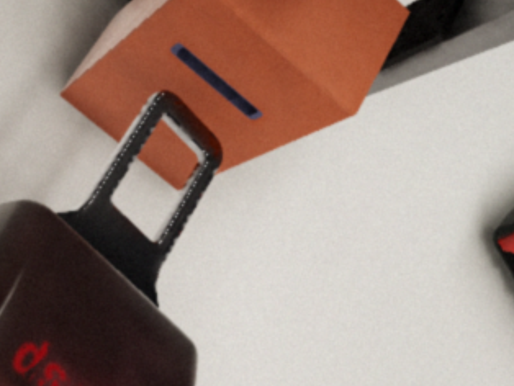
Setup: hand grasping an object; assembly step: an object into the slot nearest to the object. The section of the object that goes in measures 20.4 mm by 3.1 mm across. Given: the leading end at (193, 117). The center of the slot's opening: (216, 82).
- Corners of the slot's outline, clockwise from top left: (173, 53), (183, 46), (258, 111), (248, 116)
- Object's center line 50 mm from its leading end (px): (71, 316)
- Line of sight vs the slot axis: 56°
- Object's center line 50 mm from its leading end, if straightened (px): (66, 321)
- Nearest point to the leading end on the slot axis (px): (189, 126)

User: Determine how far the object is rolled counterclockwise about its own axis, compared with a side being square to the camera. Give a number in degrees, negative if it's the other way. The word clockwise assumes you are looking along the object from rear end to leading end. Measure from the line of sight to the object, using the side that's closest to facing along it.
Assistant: -26

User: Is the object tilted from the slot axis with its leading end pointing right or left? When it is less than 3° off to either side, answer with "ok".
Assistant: ok

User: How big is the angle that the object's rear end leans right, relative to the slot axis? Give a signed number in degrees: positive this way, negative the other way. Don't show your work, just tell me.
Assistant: 0

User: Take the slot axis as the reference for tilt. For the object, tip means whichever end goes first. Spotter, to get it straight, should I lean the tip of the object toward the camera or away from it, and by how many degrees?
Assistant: Toward the camera, 4°

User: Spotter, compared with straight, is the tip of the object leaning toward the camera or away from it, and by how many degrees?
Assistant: Away from the camera, 4°

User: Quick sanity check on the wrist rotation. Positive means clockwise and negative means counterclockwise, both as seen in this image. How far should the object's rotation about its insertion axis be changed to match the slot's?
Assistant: -9°

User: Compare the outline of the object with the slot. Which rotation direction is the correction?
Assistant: Counterclockwise

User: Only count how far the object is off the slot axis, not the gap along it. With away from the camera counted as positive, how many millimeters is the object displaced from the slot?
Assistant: -3.8 mm
